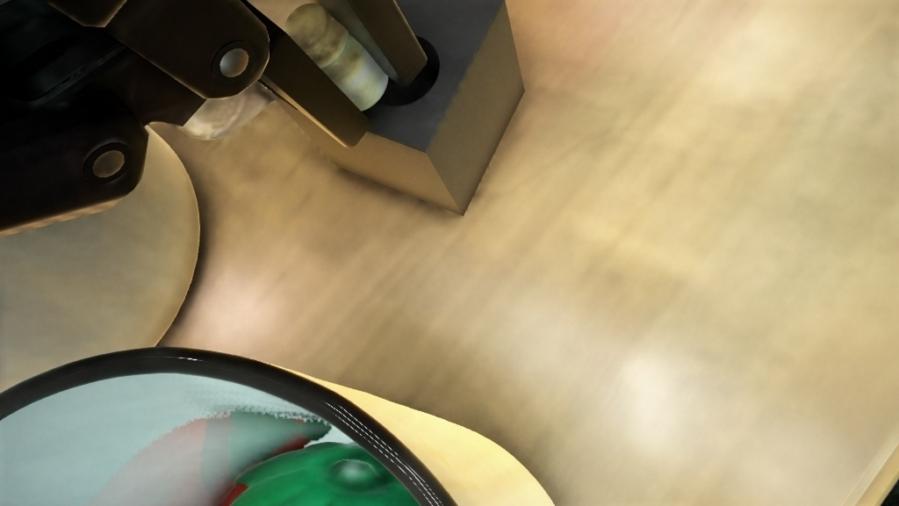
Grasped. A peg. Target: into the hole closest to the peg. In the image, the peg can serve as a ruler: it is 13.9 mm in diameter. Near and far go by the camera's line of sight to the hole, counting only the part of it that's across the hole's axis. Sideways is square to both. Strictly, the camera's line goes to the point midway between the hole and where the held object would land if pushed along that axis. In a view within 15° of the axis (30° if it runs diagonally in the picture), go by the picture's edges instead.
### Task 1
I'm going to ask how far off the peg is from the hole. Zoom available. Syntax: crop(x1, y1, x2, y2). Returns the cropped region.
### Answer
crop(210, 0, 460, 250)
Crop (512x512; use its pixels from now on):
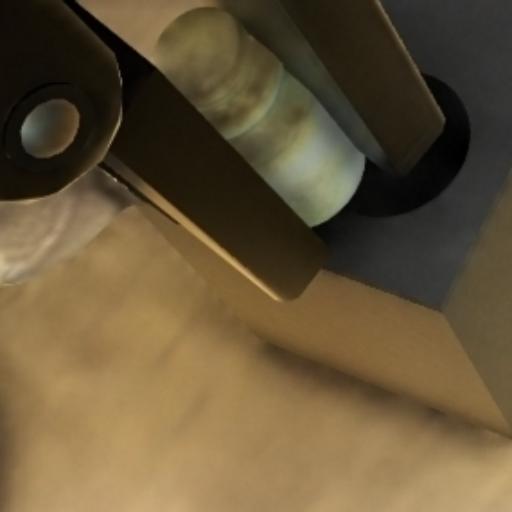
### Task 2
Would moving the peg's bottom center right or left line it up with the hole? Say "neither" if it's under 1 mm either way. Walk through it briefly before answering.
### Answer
Bottom at (305, 169), hole at (389, 142)
Gap along the axis ≈ 1.6 mm
Pushed straight in, it lands at (310, 178)
Its miss has a component of 86.4 px left
Scale that way ≈ 10.29 px/mm
Offset = 86.4 / 10.29 = 8.4 mm
Final answer: right
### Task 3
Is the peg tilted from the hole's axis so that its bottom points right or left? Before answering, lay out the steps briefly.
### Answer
Bottom at (305, 169)
20 mm back along its center line: (198, 54)
If it were straight, that would be at (222, 44)
The difference has a component of 25.7 px left
At about 12.04 px/mm, that's 25.7 / 12.04 = 2.1 mm
Its top leans asin(2.1 / 20) = 6° that way, so its bottom points right
Final answer: right
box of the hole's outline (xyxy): [311, 71, 470, 216]
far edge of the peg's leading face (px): (276, 120)
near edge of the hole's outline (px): (427, 203)
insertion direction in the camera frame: [0.22, 0.28, 0.93]
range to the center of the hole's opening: 13.8 cm
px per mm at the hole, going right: 10.3
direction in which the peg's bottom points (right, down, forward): [0.32, 0.25, 0.92]
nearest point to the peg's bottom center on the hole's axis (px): (385, 133)
